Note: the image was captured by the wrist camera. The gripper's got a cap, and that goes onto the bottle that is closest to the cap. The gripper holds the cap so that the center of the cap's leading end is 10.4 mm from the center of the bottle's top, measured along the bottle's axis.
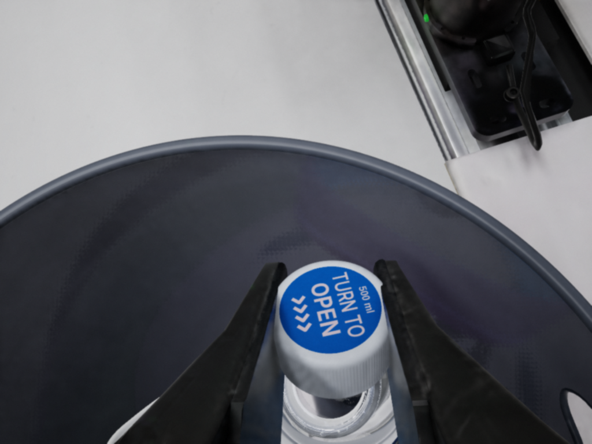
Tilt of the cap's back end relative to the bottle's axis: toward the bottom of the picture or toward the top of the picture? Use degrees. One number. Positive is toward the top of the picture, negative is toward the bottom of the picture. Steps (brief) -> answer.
Leading end at [334, 341]
10 mm back along its center line: [331, 321]
If it were straight, that would be at [332, 339]
The difference has a component of 18.8 px toward the top of the picture
At about 4.15 px/mm, that's 18.8 / 4.15 = 4.5 mm
Its back end leans asin(4.5 / 10) = 27° that way, so its leading end points toward the bottom of the picture
Answer: 27

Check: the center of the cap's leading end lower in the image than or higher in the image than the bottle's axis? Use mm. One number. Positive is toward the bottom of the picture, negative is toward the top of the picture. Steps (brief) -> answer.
Leading end at [334, 341], bottle at [325, 385]
Gap along the axis ≈ 10.4 mm
Pushed straight on, it lands at [335, 343]
Its miss has a component of 41.9 px toward the top of the picture
Scale that way ≈ 3.71 px/mm
Offset = 41.9 / 3.71 = 11.3 mm
Answer: -11.3
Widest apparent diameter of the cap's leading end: 119 px
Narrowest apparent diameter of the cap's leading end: 106 px
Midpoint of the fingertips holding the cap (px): [328, 257]
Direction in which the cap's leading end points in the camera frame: [0.12, 0.67, 0.73]
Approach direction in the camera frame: [0.11, 0.27, 0.96]
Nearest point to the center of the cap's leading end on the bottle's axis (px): [323, 386]
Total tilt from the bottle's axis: 27°
